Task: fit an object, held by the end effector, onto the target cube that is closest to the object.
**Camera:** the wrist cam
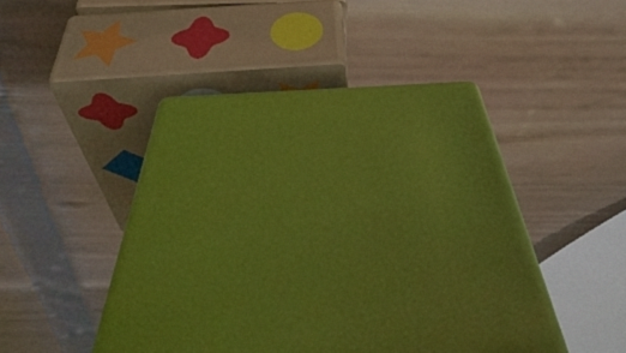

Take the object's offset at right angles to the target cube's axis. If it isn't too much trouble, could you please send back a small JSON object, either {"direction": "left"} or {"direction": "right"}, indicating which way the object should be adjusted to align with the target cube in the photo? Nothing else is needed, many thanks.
{"direction": "left"}
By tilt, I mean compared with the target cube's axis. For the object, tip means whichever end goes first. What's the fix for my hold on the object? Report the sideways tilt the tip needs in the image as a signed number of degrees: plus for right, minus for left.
-1.6°
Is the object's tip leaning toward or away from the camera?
It's leaning away from the camera.
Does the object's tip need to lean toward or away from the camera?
It needs to lean toward the camera.
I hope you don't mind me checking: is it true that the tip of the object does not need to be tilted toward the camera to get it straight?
No
